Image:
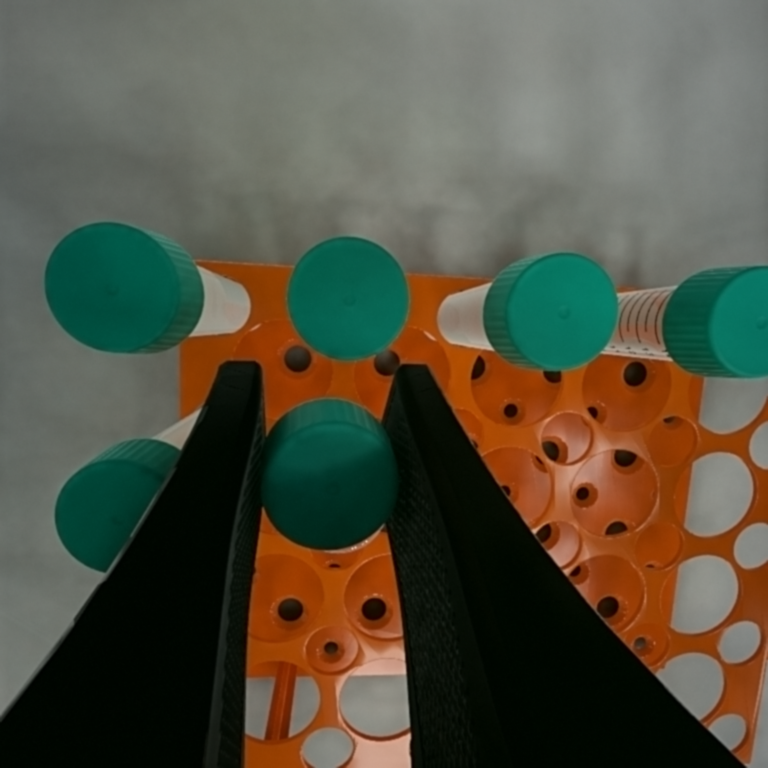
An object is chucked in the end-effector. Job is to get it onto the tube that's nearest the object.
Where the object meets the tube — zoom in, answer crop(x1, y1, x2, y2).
crop(180, 300, 470, 590)
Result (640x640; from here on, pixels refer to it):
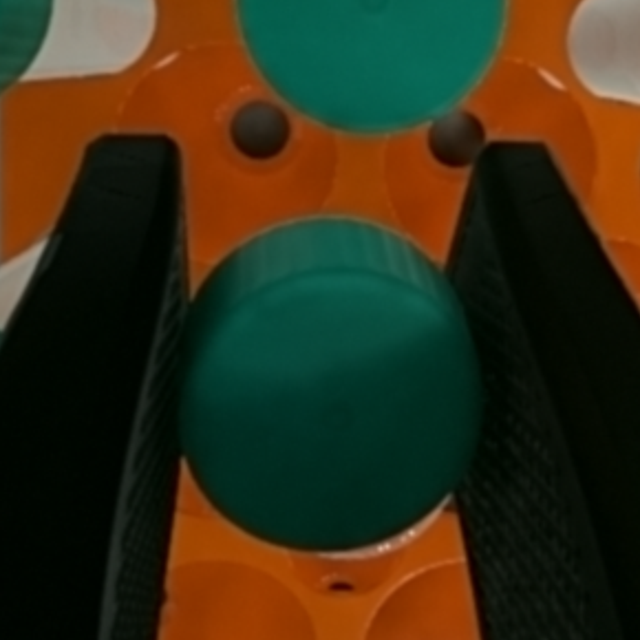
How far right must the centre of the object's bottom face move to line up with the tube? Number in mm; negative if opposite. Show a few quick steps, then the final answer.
Leading end at [325, 354], tube at [353, 458]
Gap along the axis ≈ 1.6 mm
Pushed straight on, it lands at [326, 348]
Its miss has a component of 32.1 px left
Scale that way ≈ 13.04 px/mm
Offset = 32.1 / 13.04 = 2.5 mm
Final answer: 2.5
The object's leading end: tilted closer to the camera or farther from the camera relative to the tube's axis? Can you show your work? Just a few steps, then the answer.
If it were straight, the object would be seen about 17° from end-on
It's seen about 21° from end-on
Its rear end leans 21 - 17 = 4° farther from the camera, so its leading end points closer to the camera
Final answer: closer
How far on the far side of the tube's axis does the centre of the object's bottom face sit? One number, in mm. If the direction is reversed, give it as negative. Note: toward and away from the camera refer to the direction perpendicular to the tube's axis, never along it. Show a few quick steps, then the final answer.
Leading end at [325, 354], tube at [353, 458]
Gap along the axis ≈ 1.6 mm
Pushed straight on, it lands at [326, 348]
Its miss has a component of 109.3 px closer to the camera
Scale that way ≈ 12.55 px/mm
Offset = 109.3 / 12.55 = 8.7 mm
Final answer: -8.7
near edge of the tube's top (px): [358, 354]
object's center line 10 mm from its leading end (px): [334, 410]
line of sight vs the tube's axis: 22°
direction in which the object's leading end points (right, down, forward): [-0.18, -0.20, 0.96]
